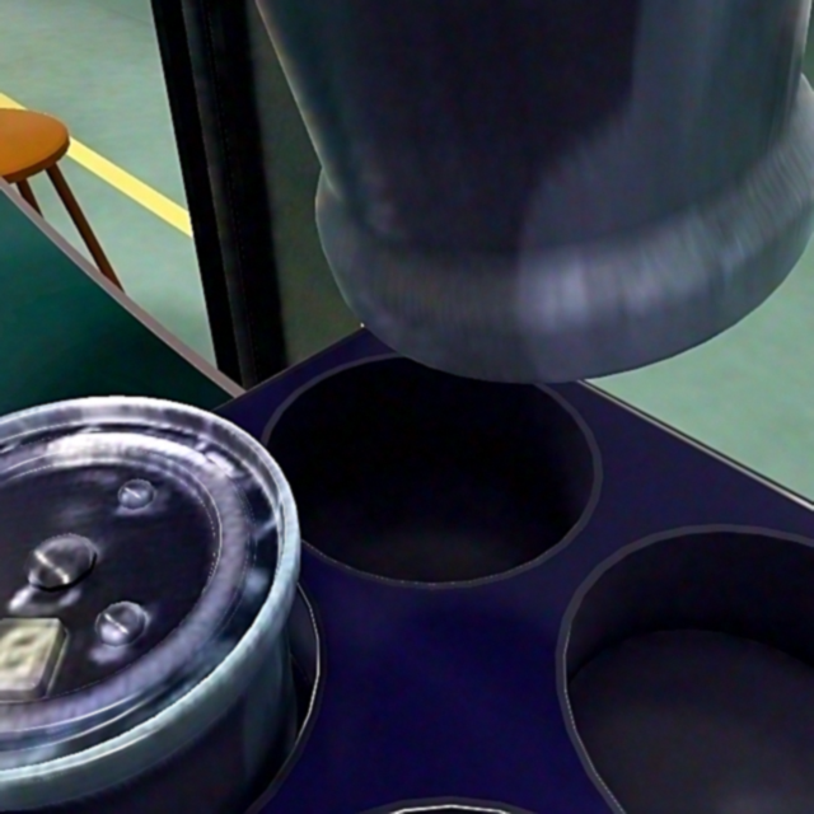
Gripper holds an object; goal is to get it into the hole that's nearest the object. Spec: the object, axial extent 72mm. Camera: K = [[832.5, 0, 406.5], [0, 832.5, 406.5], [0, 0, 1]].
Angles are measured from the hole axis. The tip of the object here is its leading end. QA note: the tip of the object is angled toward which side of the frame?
Right
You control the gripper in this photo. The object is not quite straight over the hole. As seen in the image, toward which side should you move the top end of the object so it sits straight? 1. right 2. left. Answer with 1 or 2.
1
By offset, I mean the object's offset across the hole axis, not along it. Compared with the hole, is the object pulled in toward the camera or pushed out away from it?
Pulled in
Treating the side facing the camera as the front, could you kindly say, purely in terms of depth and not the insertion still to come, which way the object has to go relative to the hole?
Toward the back
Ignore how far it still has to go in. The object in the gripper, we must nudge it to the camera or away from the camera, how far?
Away from the camera, 18.5 mm.
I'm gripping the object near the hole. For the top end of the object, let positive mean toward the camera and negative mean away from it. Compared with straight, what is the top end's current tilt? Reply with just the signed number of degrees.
10
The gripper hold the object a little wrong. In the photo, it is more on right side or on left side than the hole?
Right side
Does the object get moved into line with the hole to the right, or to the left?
left
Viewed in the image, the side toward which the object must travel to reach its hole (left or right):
Left
